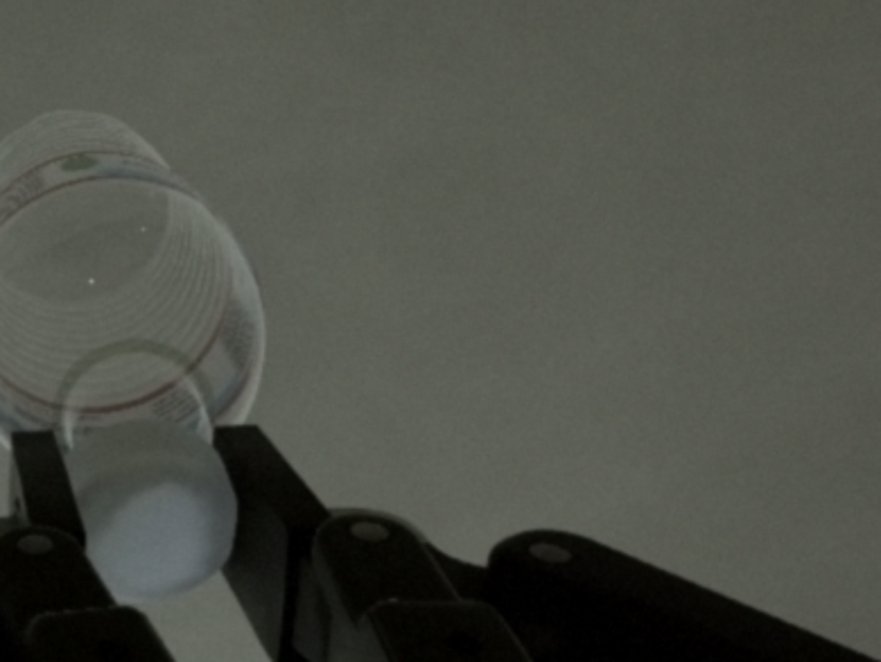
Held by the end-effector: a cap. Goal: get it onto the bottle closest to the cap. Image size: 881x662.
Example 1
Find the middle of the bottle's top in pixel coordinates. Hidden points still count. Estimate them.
(141, 443)
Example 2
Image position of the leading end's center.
(136, 493)
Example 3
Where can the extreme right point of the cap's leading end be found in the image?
(224, 468)
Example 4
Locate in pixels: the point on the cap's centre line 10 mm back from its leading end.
(147, 531)
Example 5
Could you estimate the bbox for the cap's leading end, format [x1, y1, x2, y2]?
[47, 417, 225, 563]
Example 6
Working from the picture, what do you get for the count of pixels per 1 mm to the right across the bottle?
6.4
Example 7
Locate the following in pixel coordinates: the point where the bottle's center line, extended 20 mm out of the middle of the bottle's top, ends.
(159, 501)
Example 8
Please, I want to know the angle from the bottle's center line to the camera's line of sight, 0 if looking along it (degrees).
26°
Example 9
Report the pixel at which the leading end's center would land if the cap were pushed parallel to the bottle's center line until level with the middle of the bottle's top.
(133, 484)
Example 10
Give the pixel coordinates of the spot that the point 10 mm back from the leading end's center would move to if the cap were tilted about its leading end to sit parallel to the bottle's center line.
(144, 523)
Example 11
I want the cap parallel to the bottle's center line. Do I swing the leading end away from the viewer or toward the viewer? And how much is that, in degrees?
away, 8°
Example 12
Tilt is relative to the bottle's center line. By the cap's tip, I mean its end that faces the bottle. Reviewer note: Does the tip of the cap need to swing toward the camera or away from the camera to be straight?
The tip needs to swing 8° away from the camera.
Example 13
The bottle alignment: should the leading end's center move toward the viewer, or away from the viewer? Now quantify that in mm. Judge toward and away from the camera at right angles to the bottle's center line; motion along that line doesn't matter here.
toward, 7 mm
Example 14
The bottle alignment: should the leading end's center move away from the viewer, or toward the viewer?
toward
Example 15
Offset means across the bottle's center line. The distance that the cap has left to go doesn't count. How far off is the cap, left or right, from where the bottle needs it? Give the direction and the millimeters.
3 mm left
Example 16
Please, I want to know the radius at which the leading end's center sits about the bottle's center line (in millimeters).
7 mm
